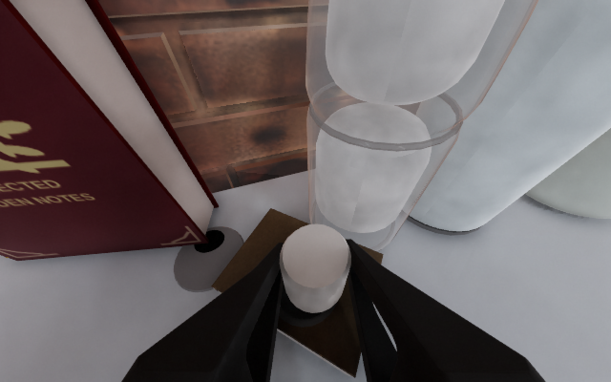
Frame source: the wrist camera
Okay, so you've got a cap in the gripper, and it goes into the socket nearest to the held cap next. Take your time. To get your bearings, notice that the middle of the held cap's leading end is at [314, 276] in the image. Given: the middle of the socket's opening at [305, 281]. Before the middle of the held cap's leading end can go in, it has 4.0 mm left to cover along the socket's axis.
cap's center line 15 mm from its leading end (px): [314, 265]
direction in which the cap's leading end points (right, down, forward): [0.02, 0.72, 0.69]
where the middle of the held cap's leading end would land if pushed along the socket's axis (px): [314, 278]
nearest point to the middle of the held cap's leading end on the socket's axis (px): [305, 279]
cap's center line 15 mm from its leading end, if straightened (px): [315, 267]
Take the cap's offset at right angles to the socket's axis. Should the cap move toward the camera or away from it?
toward
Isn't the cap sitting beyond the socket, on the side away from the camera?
Yes
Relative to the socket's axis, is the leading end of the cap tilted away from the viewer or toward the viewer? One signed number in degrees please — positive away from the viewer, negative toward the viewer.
-4
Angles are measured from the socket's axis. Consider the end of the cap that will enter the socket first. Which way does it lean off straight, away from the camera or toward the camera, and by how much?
Toward the camera, 4°
